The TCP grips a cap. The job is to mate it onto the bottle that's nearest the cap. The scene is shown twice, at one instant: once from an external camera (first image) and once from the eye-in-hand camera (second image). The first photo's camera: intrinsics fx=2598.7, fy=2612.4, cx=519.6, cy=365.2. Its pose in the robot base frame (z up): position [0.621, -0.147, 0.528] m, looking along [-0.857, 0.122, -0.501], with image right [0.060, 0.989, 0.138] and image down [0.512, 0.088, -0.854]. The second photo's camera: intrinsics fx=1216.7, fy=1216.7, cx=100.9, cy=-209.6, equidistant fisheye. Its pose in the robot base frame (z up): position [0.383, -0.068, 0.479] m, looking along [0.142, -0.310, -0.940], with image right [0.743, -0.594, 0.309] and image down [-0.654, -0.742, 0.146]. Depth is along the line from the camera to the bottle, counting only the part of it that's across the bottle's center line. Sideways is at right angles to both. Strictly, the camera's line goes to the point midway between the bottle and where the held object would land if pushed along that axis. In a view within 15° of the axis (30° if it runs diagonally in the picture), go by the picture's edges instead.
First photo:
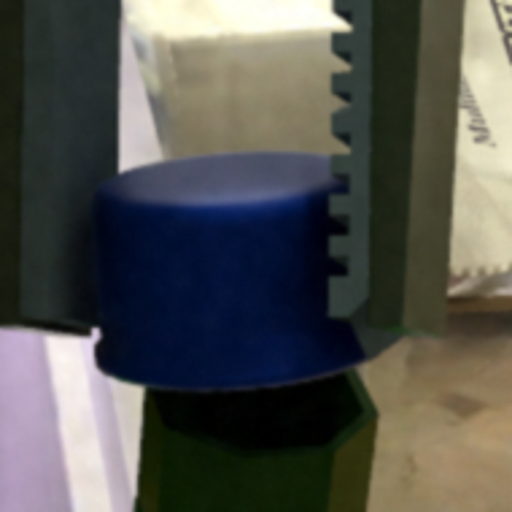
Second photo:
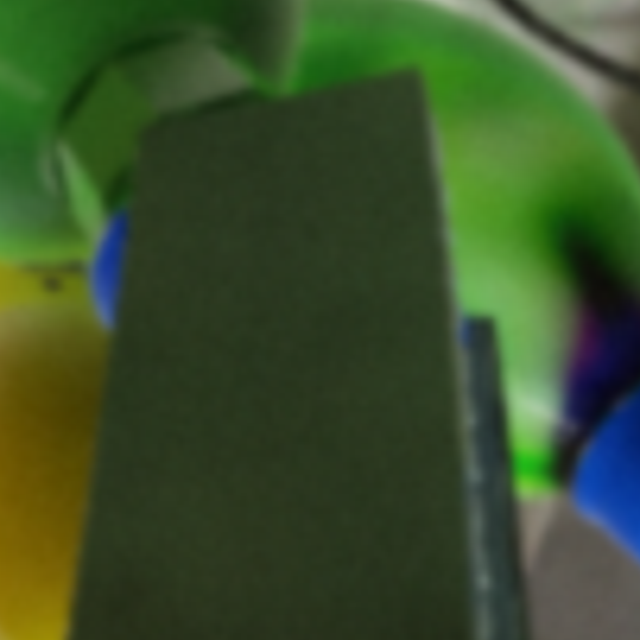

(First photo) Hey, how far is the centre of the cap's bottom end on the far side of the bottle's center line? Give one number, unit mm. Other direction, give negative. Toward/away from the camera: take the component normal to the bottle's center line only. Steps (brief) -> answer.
The first photo: leading end at (243, 347), bottle at (261, 395)
The second photo: leading end at (252, 249), bottle at (221, 205)
Let g be the gap along the axis, d the offset away from the first photo's camera, and s the offset to the right in the first photo
s ≈ -2.4 mm
In the first photo it looks 4.9 mm out along the axis: 0.85 g + 0.52 d = 4.9
In the second photo it looks -0.6 mm across the axis (right is positive): -1.0 d = -0.6
Solving: g = 5.4 mm, d = 0.6 mm
=> 0.6
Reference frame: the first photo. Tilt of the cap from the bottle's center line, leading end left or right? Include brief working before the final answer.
Leading end at (243, 347)
10 mm back along its center line: (236, 255)
If it were straight, that would be at (251, 264)
The difference has a component of 16.7 px left
At about 9.57 px/mm, that's 16.7 / 9.57 = 1.7 mm
Its rear end leans asin(1.7 / 10) = 10° that way, so its leading end points right
=> right
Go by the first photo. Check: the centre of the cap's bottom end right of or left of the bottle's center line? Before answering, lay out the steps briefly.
Leading end at (243, 347), bottle at (261, 395)
Gap along the axis ≈ 5.4 mm
Pushed straight on, it lands at (239, 390)
Its miss has a component of 22.7 px left
Scale that way ≈ 9.34 px/mm
Offset = 22.7 / 9.34 = 2.4 mm
=> left
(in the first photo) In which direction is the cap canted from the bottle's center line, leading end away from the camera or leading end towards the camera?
towards
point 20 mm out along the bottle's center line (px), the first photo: (278, 231)
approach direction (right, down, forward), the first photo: [-0.14, 0.85, 0.50]
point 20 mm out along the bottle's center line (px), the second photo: (314, 307)
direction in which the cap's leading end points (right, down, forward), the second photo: [-0.21, -0.43, 0.88]
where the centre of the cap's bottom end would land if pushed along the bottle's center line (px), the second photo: (229, 224)
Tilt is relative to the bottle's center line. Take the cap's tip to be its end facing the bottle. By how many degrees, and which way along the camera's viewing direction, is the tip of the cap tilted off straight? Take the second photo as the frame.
10° toward the camera
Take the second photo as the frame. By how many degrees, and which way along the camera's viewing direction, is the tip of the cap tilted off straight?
10° toward the camera
